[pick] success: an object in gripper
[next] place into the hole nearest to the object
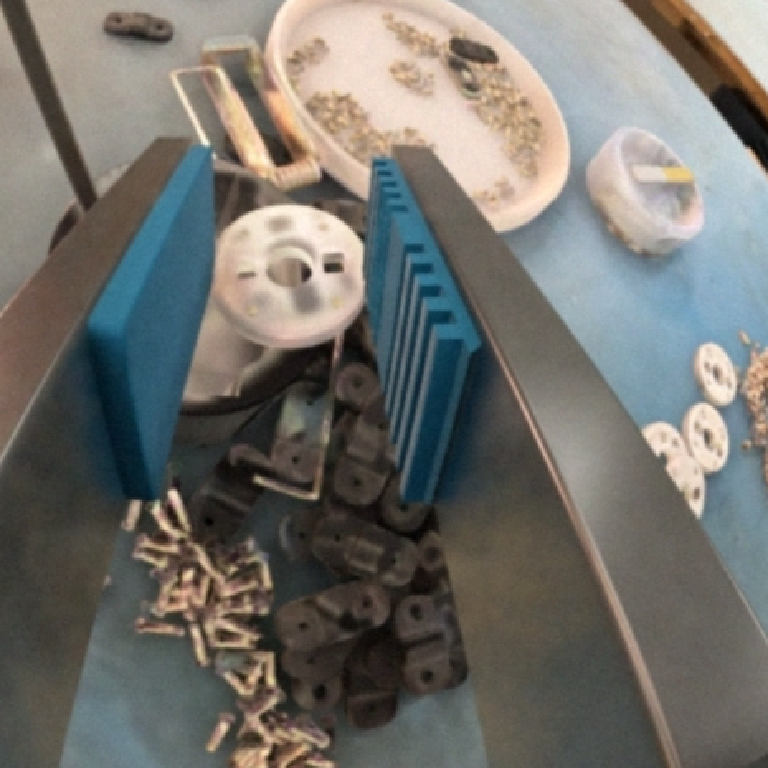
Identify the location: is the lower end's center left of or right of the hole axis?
right
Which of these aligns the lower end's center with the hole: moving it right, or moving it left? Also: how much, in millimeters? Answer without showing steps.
left, 14.6 mm
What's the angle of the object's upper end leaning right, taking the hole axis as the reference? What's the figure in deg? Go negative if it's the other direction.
-16
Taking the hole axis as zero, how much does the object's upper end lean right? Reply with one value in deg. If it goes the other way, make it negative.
-16
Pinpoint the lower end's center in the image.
[288, 276]
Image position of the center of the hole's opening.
[194, 269]
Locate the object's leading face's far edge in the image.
[312, 216]
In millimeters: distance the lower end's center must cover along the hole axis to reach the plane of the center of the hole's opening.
8.2 mm
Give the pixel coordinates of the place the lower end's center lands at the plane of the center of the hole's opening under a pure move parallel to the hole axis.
[275, 297]
